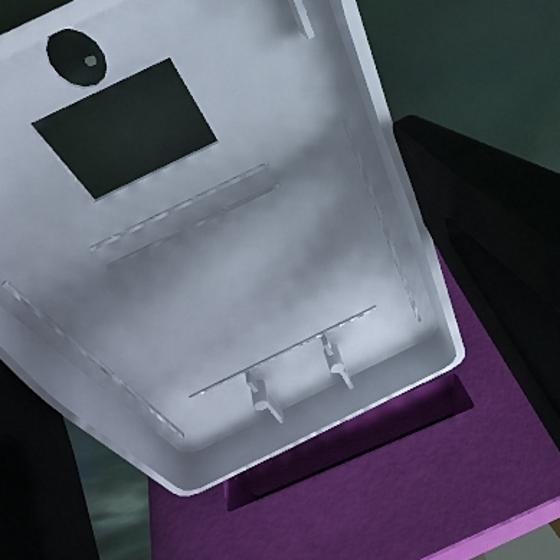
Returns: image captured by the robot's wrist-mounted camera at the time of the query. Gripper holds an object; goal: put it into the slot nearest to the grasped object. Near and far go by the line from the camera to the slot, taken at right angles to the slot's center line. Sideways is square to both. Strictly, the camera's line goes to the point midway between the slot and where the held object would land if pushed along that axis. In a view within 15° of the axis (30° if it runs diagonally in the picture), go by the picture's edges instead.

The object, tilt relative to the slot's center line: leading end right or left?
right
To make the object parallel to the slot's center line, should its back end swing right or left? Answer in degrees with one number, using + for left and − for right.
-5.7
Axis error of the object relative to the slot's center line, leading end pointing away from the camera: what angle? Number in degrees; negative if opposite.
-12.2
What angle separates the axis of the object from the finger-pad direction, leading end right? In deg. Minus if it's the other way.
0.7
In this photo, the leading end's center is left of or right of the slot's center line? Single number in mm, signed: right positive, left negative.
-3.1
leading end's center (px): [321, 412]
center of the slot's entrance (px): [348, 438]
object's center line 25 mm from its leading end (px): [274, 348]
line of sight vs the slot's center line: 18.5°
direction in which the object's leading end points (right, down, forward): [0.35, 0.73, 0.59]
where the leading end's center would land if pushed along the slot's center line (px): [338, 446]
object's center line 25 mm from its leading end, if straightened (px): [295, 363]
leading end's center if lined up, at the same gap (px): [332, 403]
